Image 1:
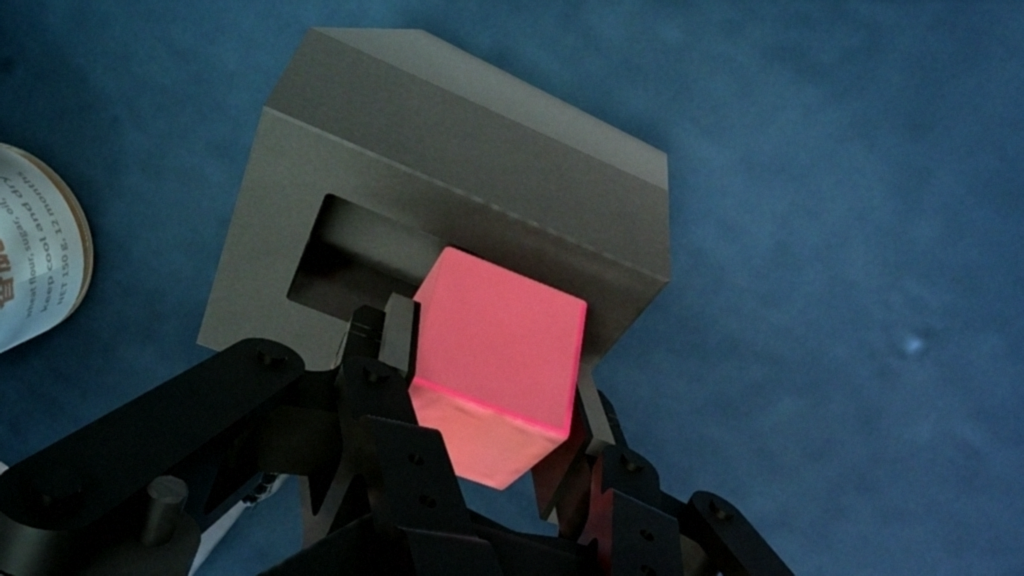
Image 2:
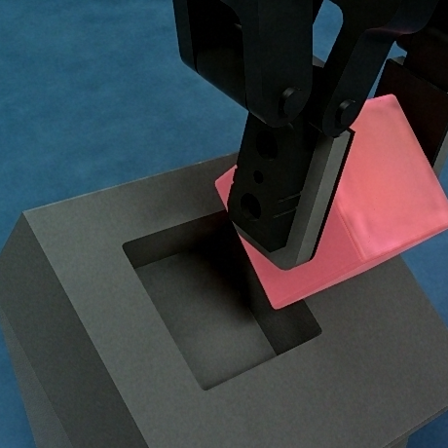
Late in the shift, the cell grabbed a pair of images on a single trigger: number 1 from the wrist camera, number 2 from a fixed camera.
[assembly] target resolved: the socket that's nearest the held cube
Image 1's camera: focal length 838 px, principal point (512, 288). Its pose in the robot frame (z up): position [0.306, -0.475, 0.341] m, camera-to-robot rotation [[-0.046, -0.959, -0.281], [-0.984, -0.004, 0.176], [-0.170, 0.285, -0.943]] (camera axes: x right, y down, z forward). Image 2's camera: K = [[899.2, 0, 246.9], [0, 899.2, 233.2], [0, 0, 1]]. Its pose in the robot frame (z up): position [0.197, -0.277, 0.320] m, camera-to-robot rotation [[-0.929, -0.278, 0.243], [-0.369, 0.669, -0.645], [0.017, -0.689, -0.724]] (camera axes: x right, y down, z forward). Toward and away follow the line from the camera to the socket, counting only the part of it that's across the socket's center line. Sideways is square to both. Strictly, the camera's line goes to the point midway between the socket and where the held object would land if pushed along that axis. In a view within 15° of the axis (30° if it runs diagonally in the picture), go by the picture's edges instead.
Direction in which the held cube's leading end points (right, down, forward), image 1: [0.16, -0.79, 0.59]
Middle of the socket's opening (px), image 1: (382, 279)
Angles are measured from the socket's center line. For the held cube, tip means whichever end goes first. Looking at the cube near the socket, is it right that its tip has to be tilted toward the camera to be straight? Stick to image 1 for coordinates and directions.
No
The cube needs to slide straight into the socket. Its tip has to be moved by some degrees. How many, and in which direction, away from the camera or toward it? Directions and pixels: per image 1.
9 degrees, away from the camera.
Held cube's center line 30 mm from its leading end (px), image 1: (465, 418)
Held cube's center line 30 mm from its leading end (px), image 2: (365, 181)
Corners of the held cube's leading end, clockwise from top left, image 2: (211, 182), (309, 153), (366, 270), (272, 311)
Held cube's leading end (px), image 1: (489, 309)
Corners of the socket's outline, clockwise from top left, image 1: (326, 191), (488, 258), (429, 353), (284, 298)
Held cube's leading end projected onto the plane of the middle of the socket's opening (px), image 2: (285, 235)
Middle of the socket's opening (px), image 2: (225, 290)
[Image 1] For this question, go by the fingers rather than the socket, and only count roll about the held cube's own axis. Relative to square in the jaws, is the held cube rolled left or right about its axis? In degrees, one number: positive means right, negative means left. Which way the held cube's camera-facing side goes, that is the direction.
1
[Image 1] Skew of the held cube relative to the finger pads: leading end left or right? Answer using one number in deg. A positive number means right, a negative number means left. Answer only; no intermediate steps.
0
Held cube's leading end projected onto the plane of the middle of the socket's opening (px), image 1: (491, 299)
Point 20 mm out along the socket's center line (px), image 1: (362, 339)
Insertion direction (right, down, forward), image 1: [0.11, -0.70, 0.70]
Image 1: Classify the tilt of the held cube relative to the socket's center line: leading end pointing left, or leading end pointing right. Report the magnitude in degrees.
Right, 1 deg
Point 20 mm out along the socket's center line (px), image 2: (264, 251)
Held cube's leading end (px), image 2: (291, 228)
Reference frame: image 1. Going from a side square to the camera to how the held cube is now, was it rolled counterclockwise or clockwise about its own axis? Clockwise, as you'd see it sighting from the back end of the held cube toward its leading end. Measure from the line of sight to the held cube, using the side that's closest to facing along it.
Clockwise
